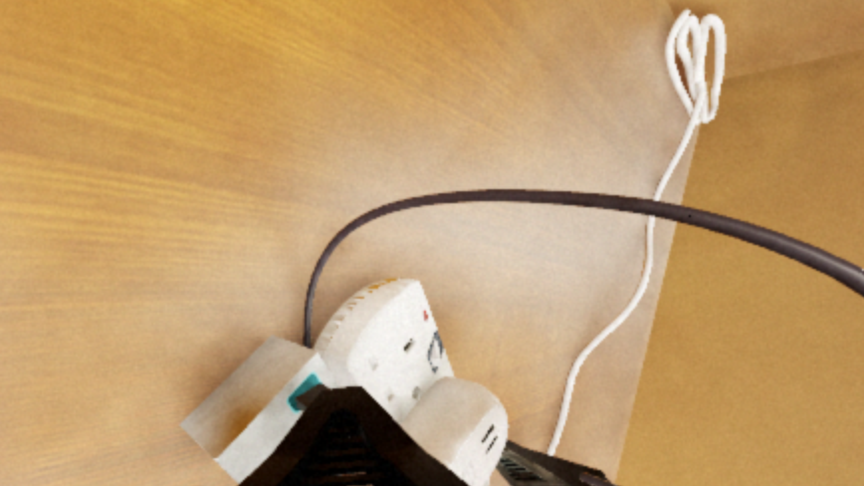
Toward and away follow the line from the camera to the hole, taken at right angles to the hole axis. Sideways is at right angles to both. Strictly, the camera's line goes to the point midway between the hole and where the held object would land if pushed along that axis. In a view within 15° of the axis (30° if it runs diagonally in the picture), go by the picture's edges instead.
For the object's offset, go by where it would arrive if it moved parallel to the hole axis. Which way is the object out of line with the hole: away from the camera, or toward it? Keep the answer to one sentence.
It is out of line toward the camera.
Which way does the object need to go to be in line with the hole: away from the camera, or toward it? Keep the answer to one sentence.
It needs to go away from the camera.
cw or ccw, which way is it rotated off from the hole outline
cw
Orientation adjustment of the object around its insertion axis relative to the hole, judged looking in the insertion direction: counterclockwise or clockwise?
counterclockwise
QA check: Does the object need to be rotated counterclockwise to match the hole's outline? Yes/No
Yes
